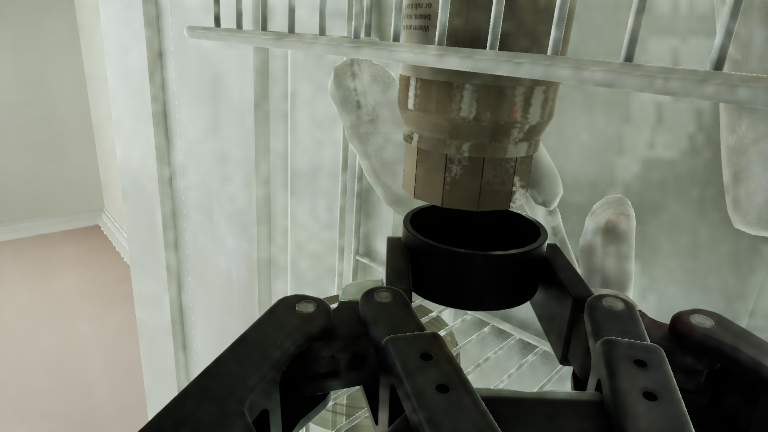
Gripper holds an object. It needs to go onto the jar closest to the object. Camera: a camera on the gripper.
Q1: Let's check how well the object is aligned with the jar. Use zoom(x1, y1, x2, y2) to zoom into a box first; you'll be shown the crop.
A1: zoom(310, 80, 600, 370)
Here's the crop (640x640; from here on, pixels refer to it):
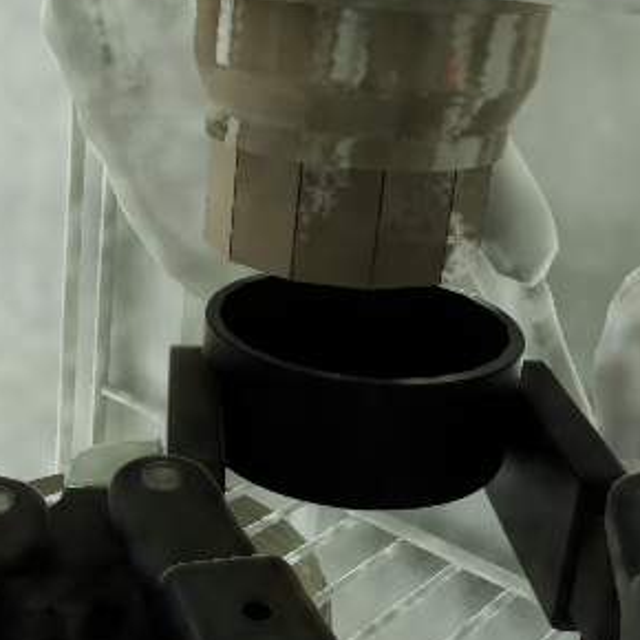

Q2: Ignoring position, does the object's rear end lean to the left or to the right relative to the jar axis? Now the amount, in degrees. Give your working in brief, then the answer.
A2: Leading end at x=361, y=318
10 mm back along its center line: x=355, y=381
If it were straight, that would be at x=353, y=382
The difference has a component of 1.5 px to the right
At about 7.0 px/mm, that's 1.5 / 7.0 = 0.2 mm
Its rear end leans asin(0.2 / 10) = 1° that way, so its leading end points to the left
Answer: 1° right

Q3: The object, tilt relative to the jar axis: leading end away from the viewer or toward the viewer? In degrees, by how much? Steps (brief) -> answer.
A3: Leading end at x=361, y=318
10 mm back along its center line: x=355, y=381
If it were straight, that would be at x=353, y=382
The difference has a component of 0.3 px away from the viewer
At about 2.79 px/mm, that's 0.3 / 2.79 = 0.1 mm
Its rear end leans asin(0.1 / 10) = 1° that way, so its leading end points toward the viewer
Answer: 1° toward

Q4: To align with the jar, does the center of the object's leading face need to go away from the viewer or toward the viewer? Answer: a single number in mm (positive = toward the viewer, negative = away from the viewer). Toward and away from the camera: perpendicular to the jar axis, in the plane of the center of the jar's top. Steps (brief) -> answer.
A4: Leading end at x=361, y=318, jar at x=339, y=244
Gap along the axis ≈ 8.8 mm
Pushed straight on, it lands at x=369, y=259
Its miss has a component of 11.0 px toward the viewer
Scale that way ≈ 2.1 px/mm
Offset = 11.0 / 2.1 = 5.2 mm
Answer: -5.2
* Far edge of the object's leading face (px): x=366, y=267
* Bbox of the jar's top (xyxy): [206, 207, 475, 290]
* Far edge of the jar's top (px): x=345, y=209
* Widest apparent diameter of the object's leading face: 322 px
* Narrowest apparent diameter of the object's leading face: 114 px
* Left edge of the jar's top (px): x=205, y=229
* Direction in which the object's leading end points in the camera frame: [0.03, -0.93, -0.36]
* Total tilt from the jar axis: 1°
